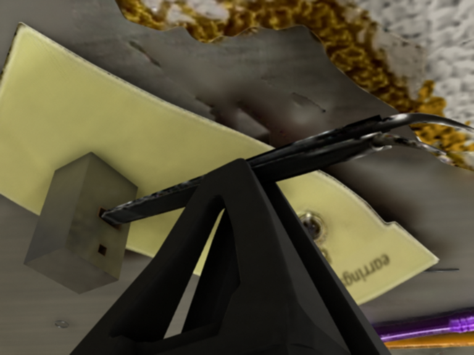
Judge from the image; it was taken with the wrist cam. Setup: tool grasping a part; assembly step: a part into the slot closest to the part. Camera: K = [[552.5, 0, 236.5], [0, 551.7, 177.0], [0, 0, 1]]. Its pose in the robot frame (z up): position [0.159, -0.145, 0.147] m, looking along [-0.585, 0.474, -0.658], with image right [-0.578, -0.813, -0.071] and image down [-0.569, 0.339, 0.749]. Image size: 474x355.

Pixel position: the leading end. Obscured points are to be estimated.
(107, 219)

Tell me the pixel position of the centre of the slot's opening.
(109, 218)

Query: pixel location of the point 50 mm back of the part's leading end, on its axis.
(214, 186)

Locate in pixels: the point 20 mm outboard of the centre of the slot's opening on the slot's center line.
(149, 201)

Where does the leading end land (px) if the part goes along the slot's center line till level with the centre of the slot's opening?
(101, 221)

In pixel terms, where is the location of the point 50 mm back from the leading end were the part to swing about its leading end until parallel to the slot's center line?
(217, 172)

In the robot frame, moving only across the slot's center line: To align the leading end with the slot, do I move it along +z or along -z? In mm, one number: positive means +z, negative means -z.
-3.4

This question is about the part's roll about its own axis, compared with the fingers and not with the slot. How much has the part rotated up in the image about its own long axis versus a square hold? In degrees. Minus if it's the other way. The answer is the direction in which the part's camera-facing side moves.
-3

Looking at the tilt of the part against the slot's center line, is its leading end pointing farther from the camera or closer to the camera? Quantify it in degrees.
farther, 5°

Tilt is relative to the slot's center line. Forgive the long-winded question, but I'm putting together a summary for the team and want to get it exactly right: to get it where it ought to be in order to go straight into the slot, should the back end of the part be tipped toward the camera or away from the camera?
Away

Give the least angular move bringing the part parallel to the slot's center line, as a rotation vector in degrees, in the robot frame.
[7, 0, 0]

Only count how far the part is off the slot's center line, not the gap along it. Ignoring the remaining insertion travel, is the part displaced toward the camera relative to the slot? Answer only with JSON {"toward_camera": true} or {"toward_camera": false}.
{"toward_camera": true}

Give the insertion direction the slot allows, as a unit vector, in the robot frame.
[0.00, 1.00, 0.00]

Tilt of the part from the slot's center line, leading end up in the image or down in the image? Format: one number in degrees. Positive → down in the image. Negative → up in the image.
-4
